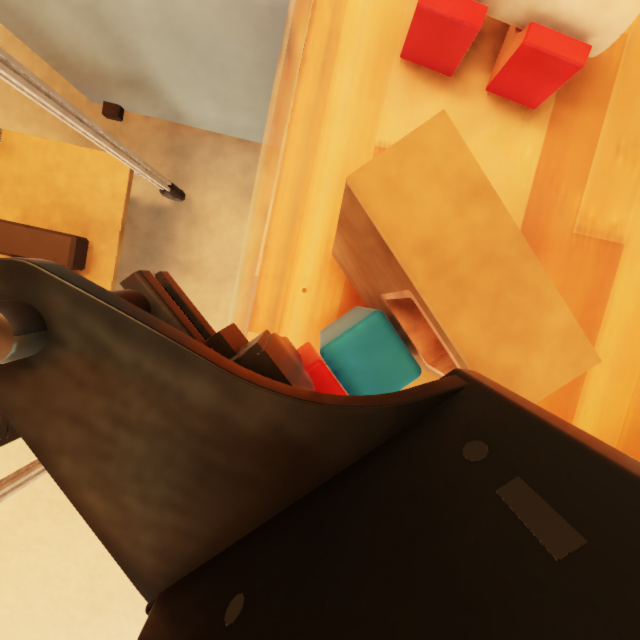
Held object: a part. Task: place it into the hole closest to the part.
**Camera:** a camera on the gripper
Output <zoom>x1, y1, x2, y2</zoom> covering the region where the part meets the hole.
<zoom>220, 210, 490, 480</zoom>
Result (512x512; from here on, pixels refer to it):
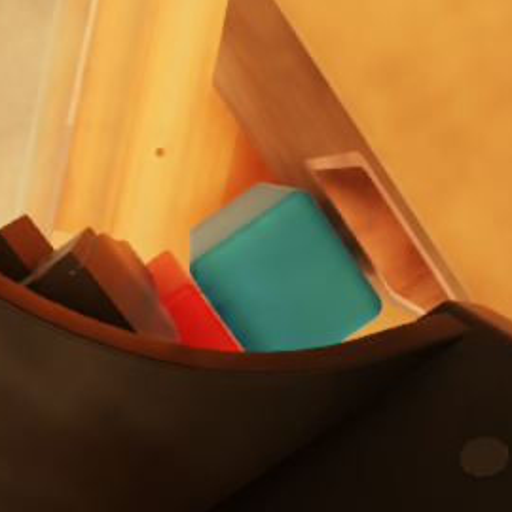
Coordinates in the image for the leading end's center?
(225, 326)
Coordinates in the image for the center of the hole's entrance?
(380, 240)
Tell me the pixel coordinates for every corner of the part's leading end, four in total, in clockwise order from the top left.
(166, 245), (248, 355), (303, 434), (190, 282)
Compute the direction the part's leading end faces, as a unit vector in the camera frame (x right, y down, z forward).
[0.80, -0.59, 0.06]
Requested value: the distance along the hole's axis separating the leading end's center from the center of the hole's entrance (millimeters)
30 mm
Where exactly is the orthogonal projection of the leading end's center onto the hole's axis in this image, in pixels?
(233, 338)
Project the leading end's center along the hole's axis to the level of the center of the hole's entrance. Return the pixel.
(371, 229)
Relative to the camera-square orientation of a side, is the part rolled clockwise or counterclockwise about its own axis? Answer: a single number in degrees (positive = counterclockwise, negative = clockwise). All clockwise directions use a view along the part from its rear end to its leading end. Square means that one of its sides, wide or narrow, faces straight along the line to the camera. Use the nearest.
-22
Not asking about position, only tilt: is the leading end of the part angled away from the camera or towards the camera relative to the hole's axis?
Away
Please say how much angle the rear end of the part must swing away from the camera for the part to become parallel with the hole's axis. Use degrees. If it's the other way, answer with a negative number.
5
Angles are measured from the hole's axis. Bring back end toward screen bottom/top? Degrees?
Toward screen top, 4°
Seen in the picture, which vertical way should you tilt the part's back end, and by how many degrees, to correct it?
Up, 4°
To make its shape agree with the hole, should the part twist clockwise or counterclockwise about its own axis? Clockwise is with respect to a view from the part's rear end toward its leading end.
Counterclockwise
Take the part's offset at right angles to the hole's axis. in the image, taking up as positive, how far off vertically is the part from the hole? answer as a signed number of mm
+2 mm
